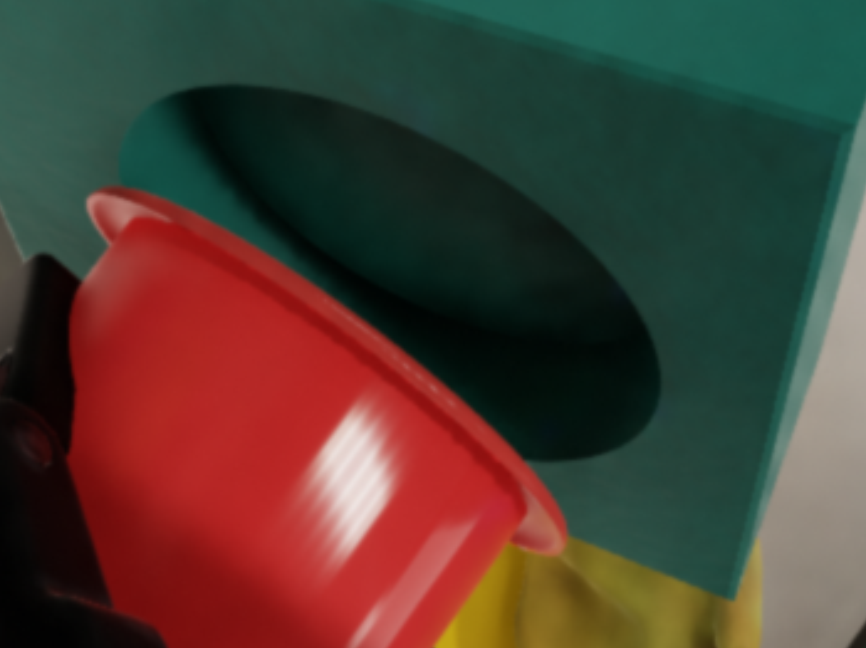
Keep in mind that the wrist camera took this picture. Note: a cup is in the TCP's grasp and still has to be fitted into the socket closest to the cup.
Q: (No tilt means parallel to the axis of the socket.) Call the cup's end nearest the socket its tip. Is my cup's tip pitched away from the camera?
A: No.
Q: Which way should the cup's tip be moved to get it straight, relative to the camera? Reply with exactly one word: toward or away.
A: away
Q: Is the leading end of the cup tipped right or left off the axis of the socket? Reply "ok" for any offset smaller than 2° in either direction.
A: right
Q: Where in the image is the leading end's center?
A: (329, 360)
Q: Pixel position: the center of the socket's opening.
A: (375, 289)
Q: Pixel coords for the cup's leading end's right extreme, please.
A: (565, 535)
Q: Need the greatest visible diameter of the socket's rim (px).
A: 598 px
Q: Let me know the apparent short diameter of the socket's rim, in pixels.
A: 276 px
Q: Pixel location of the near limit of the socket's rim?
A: (451, 149)
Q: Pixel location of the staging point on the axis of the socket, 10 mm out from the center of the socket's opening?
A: (340, 353)
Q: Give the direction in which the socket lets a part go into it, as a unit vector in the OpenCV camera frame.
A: [0.45, -0.73, 0.52]
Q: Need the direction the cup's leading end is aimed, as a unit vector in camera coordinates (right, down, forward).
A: [0.59, -0.76, 0.27]
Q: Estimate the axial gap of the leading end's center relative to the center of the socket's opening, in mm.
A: 11.5 mm
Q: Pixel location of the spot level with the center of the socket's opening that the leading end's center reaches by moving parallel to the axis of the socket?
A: (369, 286)
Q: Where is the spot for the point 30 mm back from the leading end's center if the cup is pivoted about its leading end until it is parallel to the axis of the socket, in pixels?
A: (212, 575)
